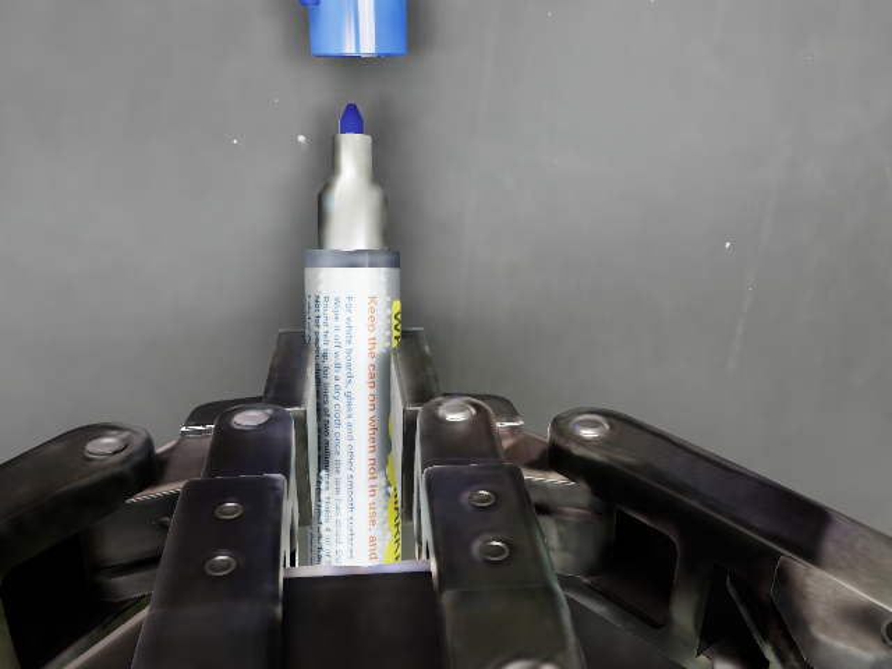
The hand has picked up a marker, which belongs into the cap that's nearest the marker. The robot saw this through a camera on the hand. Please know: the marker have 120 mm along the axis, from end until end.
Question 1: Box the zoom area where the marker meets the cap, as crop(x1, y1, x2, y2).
crop(220, 0, 470, 250)
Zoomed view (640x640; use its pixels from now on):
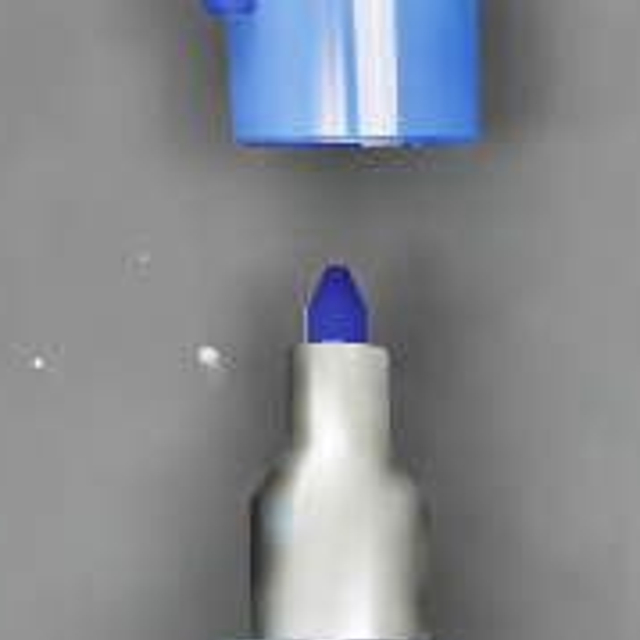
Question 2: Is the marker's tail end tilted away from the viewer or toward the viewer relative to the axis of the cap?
Toward
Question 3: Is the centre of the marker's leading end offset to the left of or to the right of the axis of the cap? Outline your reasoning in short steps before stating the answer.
Leading end at [337, 263], cap at [356, 143]
Gap along the axis ≈ 8.2 mm
Pushed straight in, it lands at [332, 143]
Its miss has a component of 24.7 px to the left
Scale that way ≈ 14.03 px/mm
Offset = 24.7 / 14.03 = 1.8 mm
Final answer: Left
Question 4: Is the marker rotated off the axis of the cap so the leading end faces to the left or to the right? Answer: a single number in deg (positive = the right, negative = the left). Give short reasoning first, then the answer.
Leading end at [337, 263]
20 mm back along its center line: [339, 541]
If it were straight, that would be at [348, 538]
The difference has a component of 9.0 px to the left
At about 13.54 px/mm, that's 9.0 / 13.54 = 0.7 mm
Its tail end leans asin(0.7 / 20) = 2° that way, so its leading end points to the right
Final answer: 2
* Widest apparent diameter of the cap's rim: 181 px
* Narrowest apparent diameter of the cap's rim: 4 px
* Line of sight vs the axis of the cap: 89 degrees
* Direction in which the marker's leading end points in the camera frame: [0.00, -1.00, -0.07]
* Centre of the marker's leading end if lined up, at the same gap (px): [361, 261]
